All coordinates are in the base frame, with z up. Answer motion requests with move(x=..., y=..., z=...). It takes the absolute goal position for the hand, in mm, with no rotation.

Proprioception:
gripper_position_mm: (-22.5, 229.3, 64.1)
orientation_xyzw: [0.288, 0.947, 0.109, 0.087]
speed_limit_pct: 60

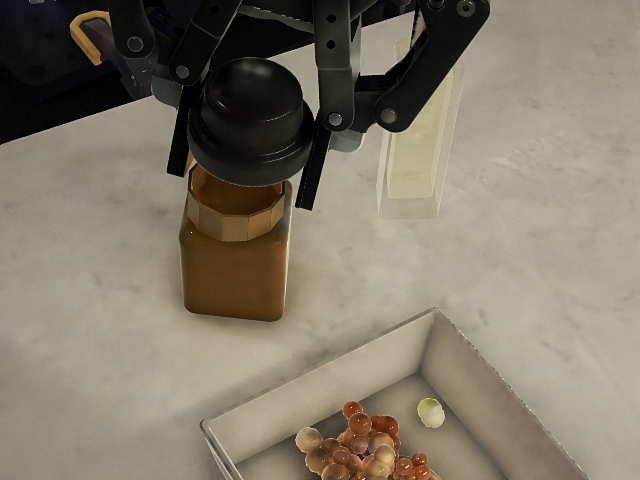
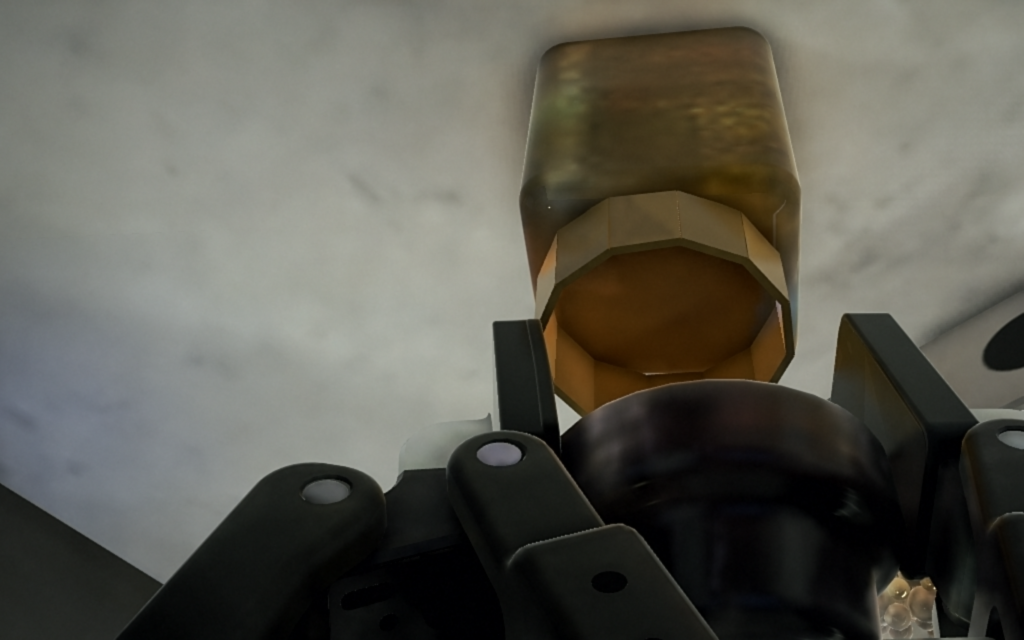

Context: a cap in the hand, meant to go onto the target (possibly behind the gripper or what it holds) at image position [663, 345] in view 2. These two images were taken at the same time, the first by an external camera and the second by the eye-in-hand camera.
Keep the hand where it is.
move(x=-22.5, y=229.3, z=64.1)
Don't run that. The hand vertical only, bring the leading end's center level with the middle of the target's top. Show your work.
Now at (-22.5, 229.3, 64.1)
Move by (0.0, 0.0, -24.1)
x: -22.5 + 0.0 = -22.5
y: 229.3 + 0.0 = 229.3
z: 64.1 - 24.1 = 40.0
Final answer: move(x=-22.5, y=229.3, z=40.0)
